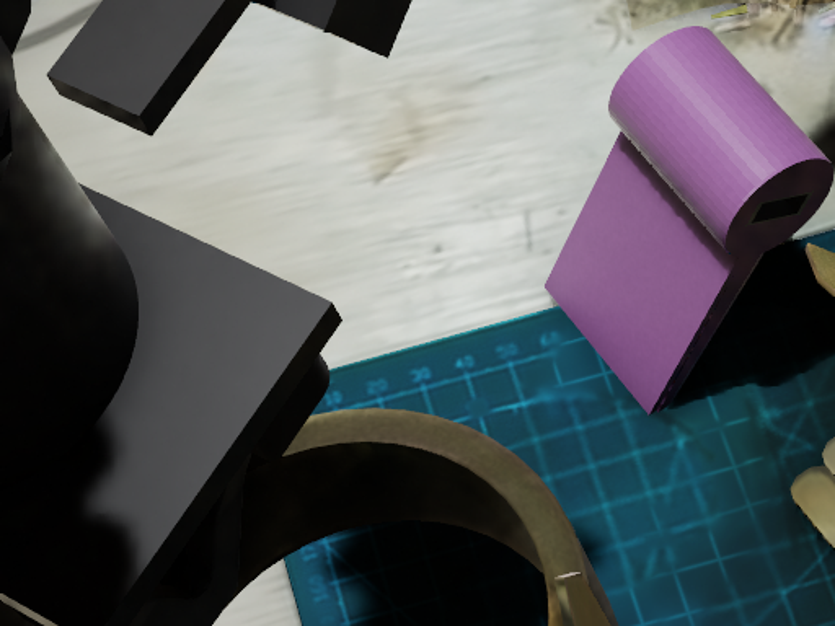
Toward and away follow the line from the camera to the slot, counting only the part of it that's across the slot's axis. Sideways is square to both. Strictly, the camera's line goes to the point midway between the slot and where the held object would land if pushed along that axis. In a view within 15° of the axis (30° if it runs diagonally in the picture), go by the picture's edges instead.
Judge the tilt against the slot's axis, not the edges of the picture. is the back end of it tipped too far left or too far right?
right
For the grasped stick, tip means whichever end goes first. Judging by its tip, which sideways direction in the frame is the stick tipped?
Left
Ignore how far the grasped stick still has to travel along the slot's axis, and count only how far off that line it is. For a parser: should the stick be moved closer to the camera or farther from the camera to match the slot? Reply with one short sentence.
It should be moved closer to the camera.
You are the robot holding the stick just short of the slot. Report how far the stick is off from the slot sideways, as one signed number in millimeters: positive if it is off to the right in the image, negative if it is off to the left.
-1 mm
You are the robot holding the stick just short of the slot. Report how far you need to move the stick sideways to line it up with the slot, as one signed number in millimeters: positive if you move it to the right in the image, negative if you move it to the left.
+1 mm
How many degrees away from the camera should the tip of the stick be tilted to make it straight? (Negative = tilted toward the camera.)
-3°
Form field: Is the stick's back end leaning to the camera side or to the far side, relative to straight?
The back end leans 3° to the camera side.
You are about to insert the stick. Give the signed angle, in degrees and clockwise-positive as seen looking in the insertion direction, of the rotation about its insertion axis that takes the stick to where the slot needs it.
+11°
